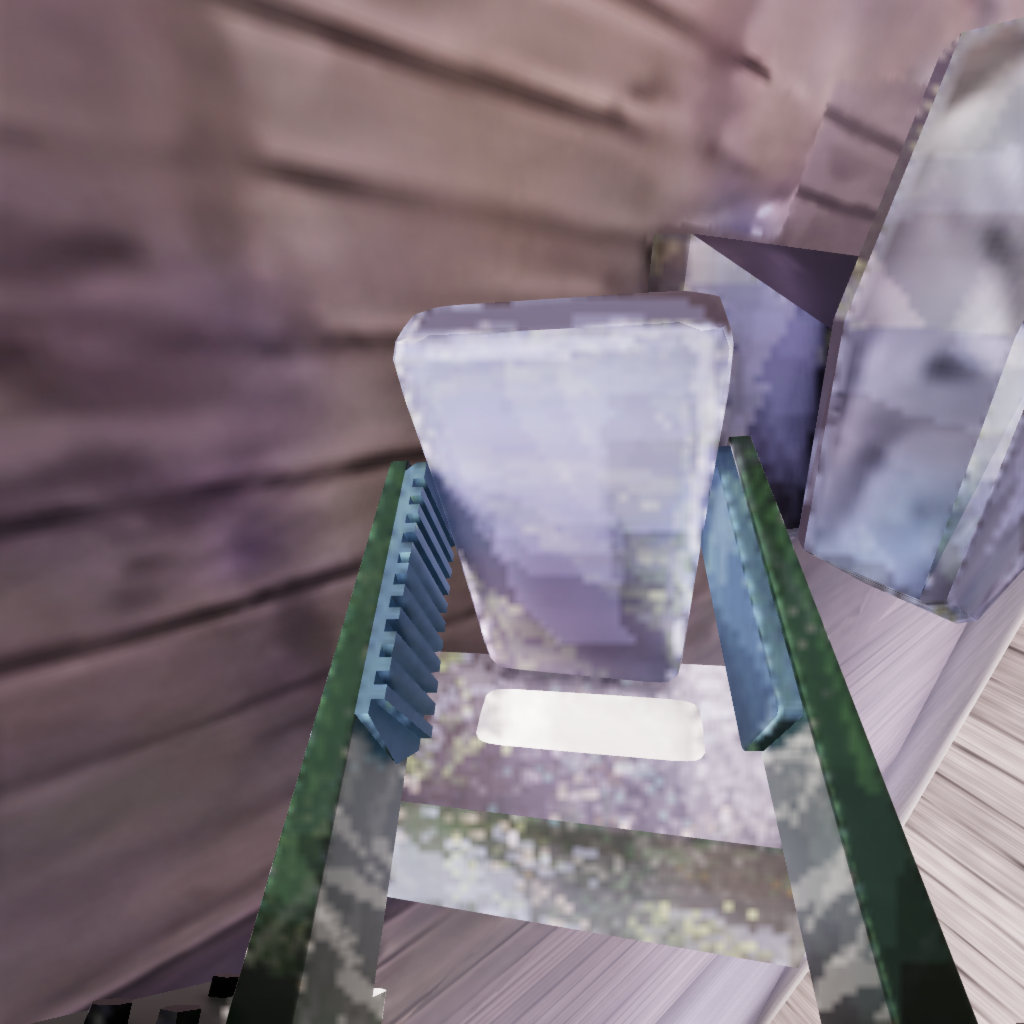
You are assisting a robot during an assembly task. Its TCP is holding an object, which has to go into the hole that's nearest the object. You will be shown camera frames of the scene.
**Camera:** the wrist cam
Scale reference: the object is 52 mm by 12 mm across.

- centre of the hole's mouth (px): (586, 721)
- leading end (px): (582, 657)
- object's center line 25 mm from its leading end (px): (577, 606)
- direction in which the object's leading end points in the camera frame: [0.14, 0.71, 0.69]
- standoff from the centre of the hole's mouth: 4.2 mm
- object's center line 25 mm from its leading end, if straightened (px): (575, 591)
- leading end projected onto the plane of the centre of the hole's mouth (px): (583, 667)

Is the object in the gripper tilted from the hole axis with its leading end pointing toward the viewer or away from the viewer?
away

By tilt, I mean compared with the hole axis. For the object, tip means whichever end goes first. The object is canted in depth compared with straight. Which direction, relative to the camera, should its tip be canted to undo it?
Toward the camera

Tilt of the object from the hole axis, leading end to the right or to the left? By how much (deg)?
0.5° left

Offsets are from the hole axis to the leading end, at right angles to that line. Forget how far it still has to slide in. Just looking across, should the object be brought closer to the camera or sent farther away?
closer

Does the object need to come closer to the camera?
Yes.

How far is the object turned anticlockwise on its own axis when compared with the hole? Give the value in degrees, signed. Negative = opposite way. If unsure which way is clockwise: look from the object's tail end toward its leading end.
-1.1
